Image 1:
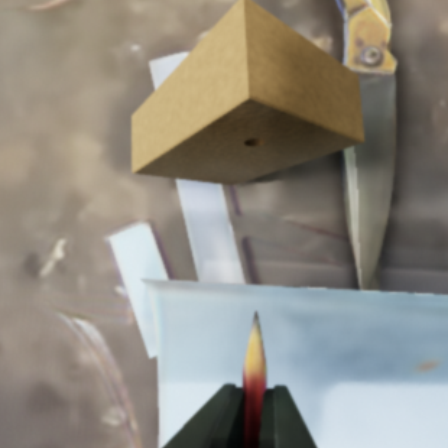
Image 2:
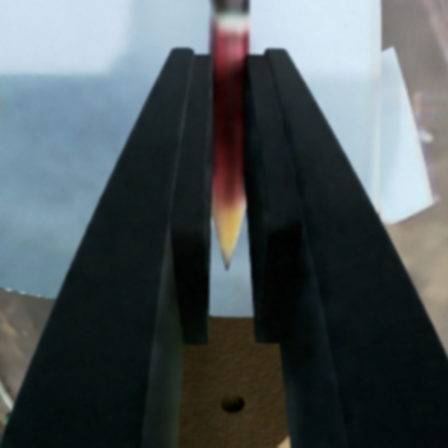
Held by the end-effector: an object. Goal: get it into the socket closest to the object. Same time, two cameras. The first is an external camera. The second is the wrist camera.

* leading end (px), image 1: (256, 311)
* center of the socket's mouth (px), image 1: (254, 142)
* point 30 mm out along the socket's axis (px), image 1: (259, 233)
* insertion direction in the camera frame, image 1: [-0.06, -0.99, 0.09]
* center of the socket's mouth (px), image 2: (232, 403)
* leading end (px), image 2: (227, 270)
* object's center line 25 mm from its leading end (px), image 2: (228, 162)
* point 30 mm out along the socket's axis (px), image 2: (225, 338)
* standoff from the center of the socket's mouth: 54 mm
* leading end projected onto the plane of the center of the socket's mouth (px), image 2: (240, 408)
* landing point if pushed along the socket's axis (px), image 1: (247, 141)

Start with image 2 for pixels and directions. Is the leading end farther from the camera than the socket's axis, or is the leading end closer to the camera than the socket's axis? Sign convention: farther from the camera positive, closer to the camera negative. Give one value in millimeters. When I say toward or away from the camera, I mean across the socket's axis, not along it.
-2

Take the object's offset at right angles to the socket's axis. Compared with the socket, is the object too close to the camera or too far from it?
Too close

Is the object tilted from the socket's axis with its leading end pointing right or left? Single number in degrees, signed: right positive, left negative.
-5

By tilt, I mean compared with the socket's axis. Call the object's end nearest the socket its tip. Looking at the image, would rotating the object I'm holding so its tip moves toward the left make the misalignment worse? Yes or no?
Yes
